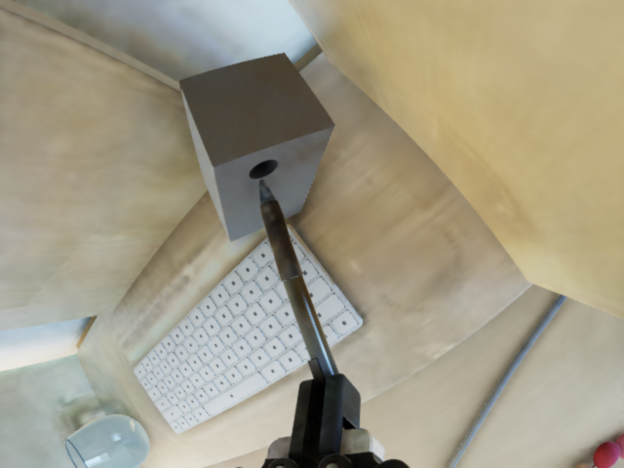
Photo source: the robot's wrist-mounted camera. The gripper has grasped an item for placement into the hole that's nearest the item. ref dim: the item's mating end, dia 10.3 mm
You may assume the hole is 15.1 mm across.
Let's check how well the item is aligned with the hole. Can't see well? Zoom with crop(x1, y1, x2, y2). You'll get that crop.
crop(200, 110, 340, 250)
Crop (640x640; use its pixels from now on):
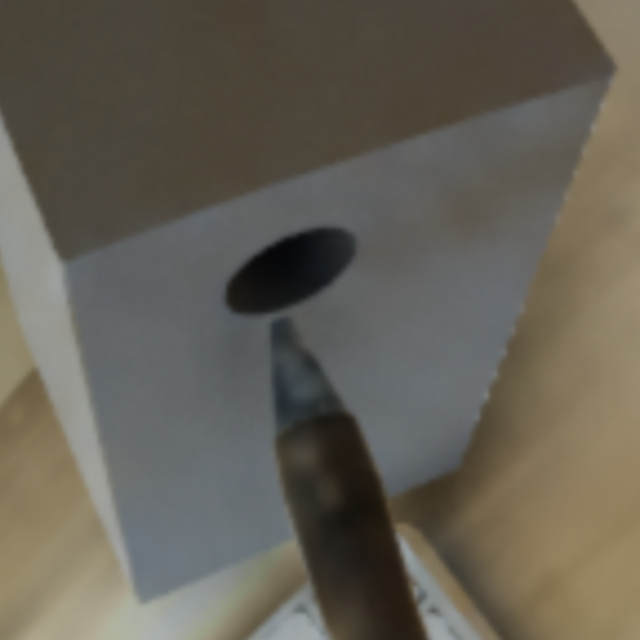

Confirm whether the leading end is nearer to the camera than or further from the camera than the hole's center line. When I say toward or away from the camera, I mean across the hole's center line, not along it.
further

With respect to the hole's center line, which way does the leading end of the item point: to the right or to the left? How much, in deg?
right, 8°

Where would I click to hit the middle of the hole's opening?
[291, 272]

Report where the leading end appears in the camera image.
[280, 321]

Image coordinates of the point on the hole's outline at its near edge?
[276, 241]

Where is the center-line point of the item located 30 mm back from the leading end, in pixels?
[364, 583]

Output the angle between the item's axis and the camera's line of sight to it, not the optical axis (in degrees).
66°

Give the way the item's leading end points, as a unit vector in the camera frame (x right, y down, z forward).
[-0.33, -0.93, 0.19]

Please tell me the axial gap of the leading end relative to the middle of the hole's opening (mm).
2.1 mm

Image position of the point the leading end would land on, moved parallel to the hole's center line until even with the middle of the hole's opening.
[272, 305]
